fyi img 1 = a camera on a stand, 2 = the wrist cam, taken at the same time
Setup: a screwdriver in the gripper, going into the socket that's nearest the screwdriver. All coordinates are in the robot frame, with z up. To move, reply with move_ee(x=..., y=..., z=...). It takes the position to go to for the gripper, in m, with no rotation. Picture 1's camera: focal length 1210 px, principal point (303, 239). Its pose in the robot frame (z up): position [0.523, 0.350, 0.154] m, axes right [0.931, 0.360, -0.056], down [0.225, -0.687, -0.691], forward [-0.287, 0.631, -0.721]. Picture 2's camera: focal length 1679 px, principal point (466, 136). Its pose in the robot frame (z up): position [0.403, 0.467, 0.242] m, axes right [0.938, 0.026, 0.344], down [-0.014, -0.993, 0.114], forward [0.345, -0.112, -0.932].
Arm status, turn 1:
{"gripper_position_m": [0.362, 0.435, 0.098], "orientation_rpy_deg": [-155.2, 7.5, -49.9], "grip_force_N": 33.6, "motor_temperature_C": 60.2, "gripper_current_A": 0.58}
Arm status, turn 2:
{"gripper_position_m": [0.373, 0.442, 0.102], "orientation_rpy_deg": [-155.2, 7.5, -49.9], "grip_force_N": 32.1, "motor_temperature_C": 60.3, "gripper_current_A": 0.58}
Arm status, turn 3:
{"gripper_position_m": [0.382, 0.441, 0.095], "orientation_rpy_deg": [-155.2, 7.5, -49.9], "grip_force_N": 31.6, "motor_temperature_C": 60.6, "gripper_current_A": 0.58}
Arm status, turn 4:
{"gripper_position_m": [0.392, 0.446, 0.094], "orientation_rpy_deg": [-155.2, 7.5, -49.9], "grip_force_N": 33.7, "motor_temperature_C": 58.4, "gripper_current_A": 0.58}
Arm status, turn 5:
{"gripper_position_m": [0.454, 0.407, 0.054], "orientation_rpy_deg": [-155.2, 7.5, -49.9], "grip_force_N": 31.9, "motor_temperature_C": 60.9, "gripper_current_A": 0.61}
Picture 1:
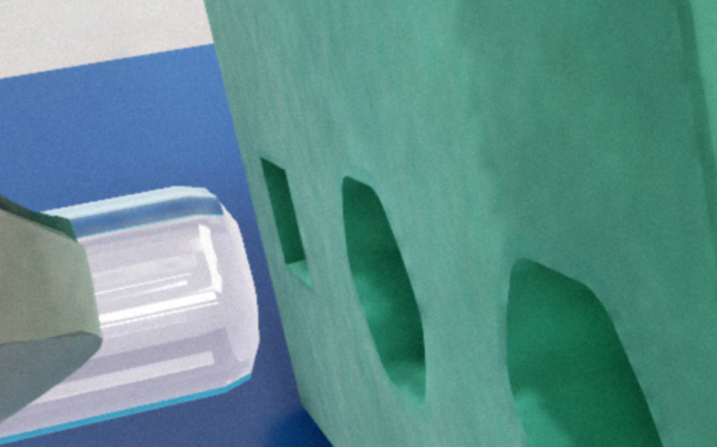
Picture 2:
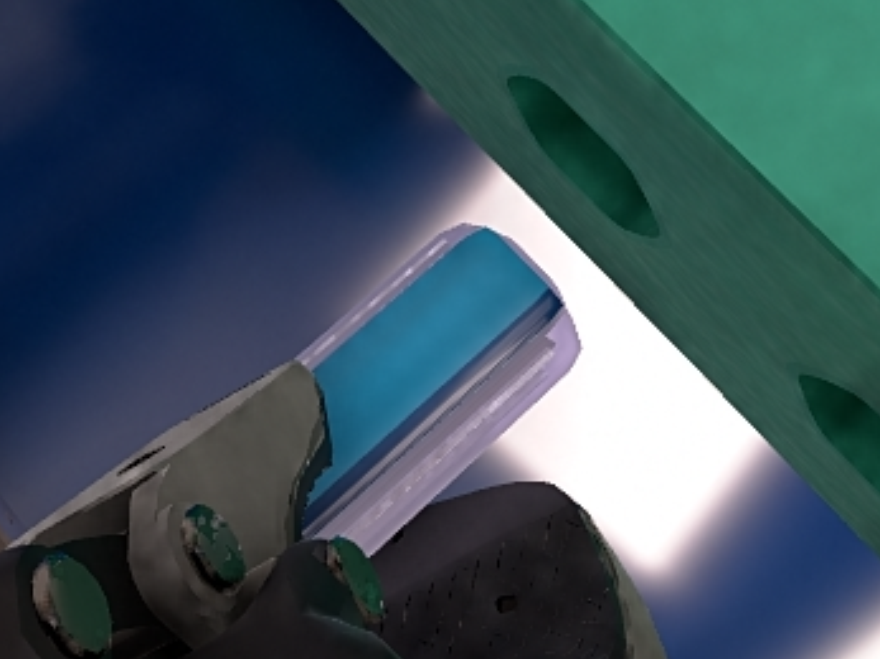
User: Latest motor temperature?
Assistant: 60.9 C
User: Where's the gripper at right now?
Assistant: [0.454, 0.407, 0.054]
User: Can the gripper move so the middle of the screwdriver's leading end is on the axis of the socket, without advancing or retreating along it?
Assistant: move_ee(x=0.452, y=0.409, z=0.042)
